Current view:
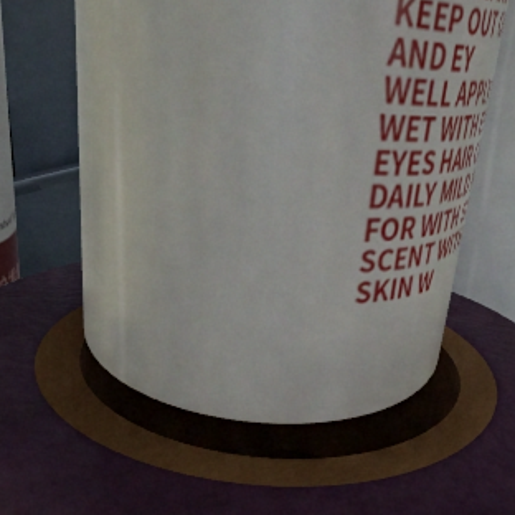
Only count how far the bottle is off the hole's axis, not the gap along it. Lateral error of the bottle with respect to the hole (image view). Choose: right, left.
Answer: Left
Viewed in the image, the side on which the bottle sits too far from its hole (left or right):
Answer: Left
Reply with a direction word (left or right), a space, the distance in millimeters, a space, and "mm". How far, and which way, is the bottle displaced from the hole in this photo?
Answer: left 2.0 mm
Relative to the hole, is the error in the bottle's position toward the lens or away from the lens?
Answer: Away from the lens
